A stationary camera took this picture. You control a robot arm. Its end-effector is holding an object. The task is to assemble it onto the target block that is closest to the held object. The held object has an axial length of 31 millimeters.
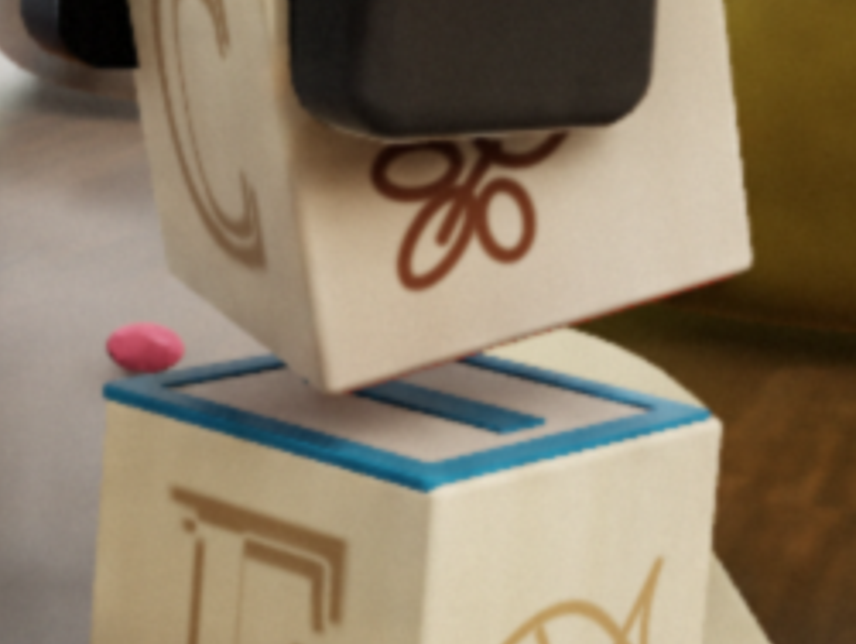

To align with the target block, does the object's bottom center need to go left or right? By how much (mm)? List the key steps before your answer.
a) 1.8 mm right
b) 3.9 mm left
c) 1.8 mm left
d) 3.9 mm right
Bottom at (452, 275), target block at (417, 394)
Gap along the axis ≈ 7.6 mm
Pushed straight on, it lands at (444, 389)
Its miss has a component of 27.1 px right
Scale that way ≈ 15.38 px/mm
Offset = 27.1 / 15.38 = 1.8 mm
Answer: c
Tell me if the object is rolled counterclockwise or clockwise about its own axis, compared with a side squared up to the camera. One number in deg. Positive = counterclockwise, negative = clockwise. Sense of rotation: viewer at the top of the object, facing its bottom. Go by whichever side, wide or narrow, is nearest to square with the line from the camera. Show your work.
Across its bottom, its midline runs from (239, 336) to (647, 219)
Square to the camera, that would run from (225, 307) to (674, 243)
So it's rolled about 23° counterclockwise
Answer: 23
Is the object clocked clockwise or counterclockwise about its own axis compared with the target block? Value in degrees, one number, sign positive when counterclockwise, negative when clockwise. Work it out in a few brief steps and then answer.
Across its bottom, its midline runs from (239, 336) to (647, 219)
Matched to the target block, that would run from (294, 357) to (589, 203)
So it's rolled about 24° clockwise
Answer: -24
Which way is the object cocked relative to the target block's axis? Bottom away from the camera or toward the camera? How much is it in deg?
Away, 8 deg
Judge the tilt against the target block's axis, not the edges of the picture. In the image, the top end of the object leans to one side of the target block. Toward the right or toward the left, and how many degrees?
Toward the left, 11°
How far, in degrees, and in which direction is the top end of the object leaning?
11° to the left
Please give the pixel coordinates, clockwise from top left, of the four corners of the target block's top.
(95, 381), (395, 324), (725, 407), (443, 484)
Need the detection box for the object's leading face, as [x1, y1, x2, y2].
[165, 173, 758, 403]
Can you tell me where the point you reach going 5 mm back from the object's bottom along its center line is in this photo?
(442, 203)
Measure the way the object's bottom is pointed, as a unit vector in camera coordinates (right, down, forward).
[0.10, 0.96, 0.27]
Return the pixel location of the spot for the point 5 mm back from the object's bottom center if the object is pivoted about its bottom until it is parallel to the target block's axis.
(457, 199)
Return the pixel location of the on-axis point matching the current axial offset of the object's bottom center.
(424, 279)
